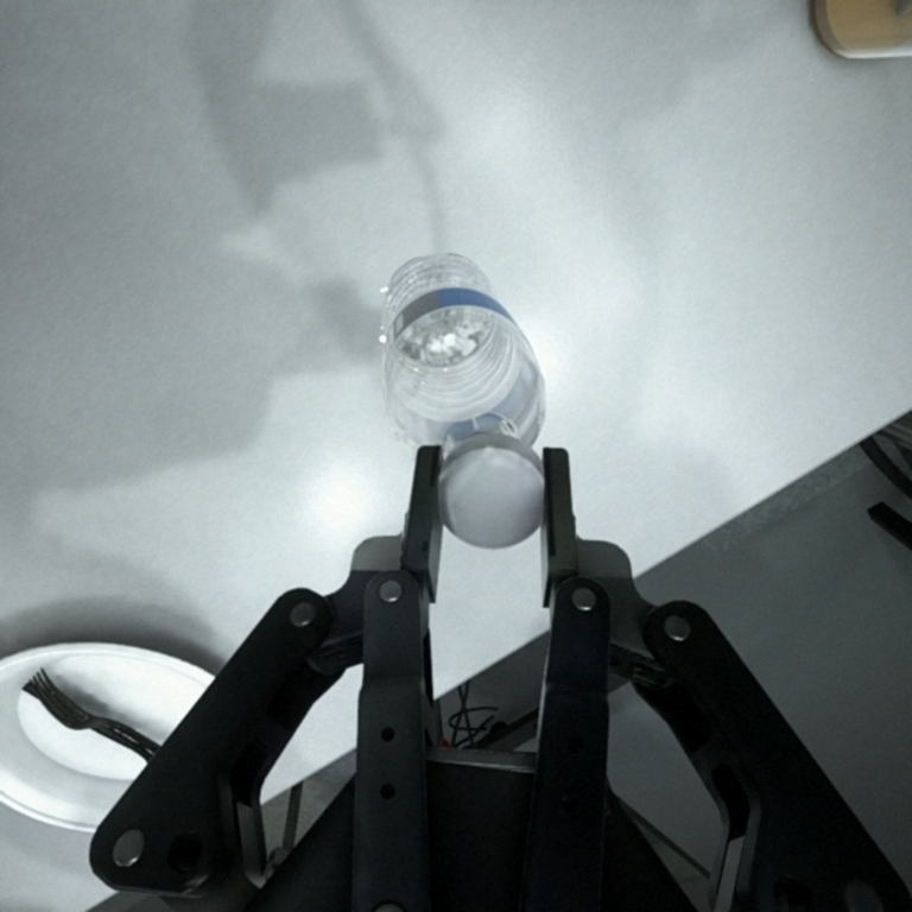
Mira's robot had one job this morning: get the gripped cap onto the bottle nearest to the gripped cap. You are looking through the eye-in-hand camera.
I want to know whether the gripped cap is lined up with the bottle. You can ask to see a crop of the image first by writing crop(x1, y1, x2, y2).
crop(410, 370, 580, 540)
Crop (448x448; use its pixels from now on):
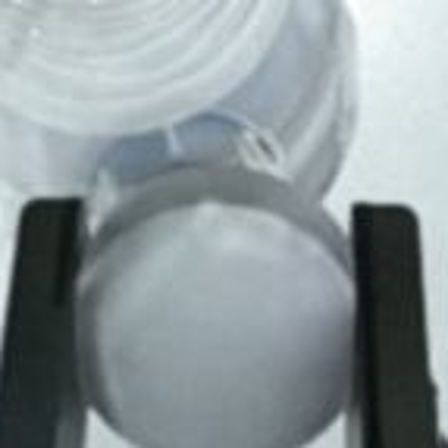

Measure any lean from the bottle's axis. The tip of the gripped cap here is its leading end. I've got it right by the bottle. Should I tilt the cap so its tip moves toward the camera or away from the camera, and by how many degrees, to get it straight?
Tip toward the camera, 9.4°

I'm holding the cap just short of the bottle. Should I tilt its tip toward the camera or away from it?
Toward the camera.
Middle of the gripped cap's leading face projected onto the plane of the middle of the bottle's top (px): (197, 222)

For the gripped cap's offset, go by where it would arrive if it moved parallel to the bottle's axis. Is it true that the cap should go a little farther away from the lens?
Yes

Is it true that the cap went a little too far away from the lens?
No
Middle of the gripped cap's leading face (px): (219, 294)
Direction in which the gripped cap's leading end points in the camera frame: [0.09, -0.37, 0.92]
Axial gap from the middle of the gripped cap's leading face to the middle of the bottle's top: 15.9 mm

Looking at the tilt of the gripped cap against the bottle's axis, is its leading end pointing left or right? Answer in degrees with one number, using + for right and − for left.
8.9

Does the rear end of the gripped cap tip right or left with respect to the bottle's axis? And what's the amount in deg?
Left, 8.9 degrees
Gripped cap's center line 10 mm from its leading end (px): (215, 335)
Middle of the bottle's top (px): (197, 242)
